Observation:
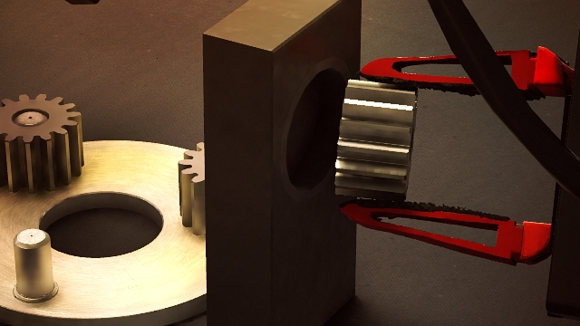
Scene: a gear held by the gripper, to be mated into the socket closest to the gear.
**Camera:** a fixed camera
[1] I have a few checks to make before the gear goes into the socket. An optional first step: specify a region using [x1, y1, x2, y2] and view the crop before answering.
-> [160, 20, 400, 260]
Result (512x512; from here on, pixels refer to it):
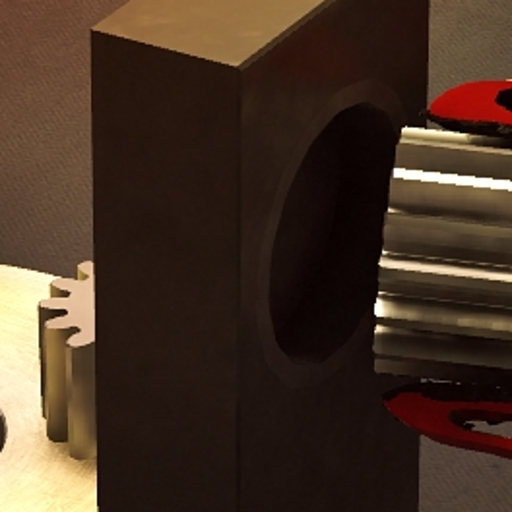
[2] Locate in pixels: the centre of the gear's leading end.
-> x=389, y=249
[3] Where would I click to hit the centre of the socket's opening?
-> x=336, y=234
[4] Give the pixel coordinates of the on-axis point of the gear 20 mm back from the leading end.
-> x=506, y=263
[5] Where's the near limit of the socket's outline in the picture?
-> x=278, y=218
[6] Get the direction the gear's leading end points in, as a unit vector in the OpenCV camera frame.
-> [-0.99, -0.11, 0.09]
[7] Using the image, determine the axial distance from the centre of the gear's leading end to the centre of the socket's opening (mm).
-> 10.5 mm
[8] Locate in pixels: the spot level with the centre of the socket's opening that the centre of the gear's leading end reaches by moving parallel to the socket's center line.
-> x=335, y=235
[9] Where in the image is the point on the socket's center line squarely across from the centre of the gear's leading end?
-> x=390, y=249
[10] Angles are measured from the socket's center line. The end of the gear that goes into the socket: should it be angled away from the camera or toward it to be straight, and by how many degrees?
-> Away from the camera, 21°
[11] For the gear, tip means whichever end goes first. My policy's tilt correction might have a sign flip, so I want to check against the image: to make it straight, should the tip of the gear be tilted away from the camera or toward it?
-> The tip should be tilted away from the camera.
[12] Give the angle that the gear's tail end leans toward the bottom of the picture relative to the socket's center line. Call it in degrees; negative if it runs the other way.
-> -9
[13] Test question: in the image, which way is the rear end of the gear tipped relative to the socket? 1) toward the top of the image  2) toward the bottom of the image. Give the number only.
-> 1
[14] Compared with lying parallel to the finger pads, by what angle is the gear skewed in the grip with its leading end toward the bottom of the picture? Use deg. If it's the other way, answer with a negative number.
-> 1
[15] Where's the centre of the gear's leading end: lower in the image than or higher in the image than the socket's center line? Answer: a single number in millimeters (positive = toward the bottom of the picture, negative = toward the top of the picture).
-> 0.2
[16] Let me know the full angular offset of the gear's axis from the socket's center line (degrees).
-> 22 degrees
